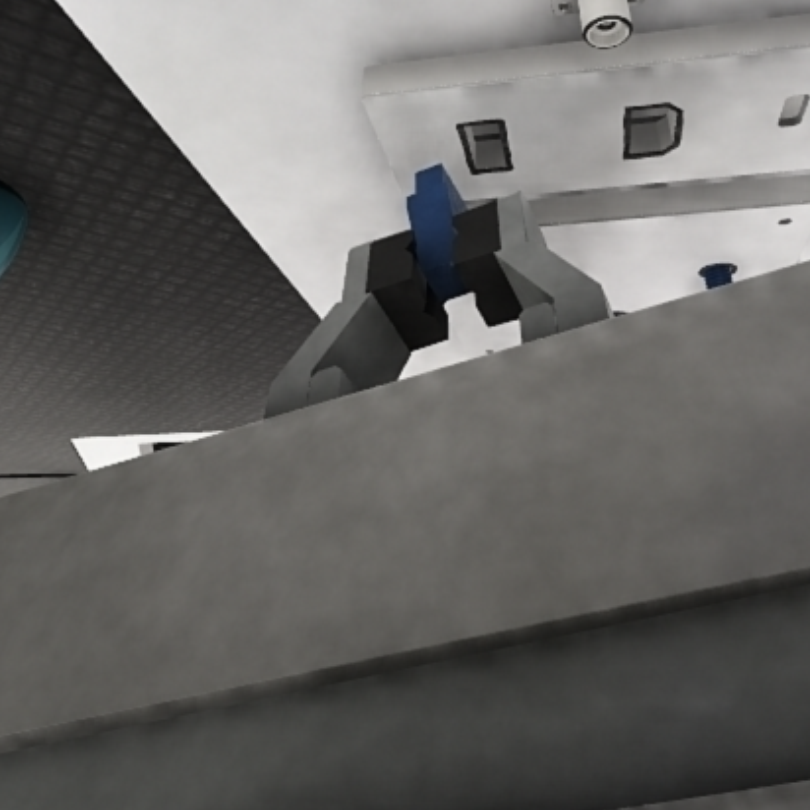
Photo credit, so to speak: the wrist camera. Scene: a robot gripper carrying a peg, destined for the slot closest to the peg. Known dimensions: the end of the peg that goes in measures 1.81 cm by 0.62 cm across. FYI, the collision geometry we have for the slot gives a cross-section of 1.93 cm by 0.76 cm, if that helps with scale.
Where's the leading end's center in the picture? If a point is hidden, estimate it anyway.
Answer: (445, 196)

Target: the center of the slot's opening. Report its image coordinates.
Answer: (486, 148)

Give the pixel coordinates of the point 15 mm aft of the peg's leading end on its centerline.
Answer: (448, 244)

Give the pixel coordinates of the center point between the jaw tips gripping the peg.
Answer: (449, 238)

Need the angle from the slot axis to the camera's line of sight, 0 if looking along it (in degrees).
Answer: 57

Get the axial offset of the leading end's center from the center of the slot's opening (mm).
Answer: 12.2

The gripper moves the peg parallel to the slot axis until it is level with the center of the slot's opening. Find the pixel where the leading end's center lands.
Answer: (444, 150)

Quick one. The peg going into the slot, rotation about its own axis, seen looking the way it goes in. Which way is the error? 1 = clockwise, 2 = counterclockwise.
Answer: 2

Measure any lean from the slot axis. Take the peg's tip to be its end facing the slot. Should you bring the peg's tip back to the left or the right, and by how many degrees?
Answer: The right, 2°

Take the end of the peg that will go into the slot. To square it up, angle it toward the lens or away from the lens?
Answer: Toward the lens

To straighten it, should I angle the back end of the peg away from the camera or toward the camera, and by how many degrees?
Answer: Away from the camera, 21 degrees

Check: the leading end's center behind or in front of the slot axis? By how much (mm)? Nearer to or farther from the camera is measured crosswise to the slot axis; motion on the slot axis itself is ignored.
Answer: 0.2 mm behind

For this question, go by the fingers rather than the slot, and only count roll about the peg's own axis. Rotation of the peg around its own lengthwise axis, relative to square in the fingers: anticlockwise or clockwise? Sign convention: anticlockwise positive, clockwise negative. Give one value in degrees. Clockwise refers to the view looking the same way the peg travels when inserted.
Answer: +1
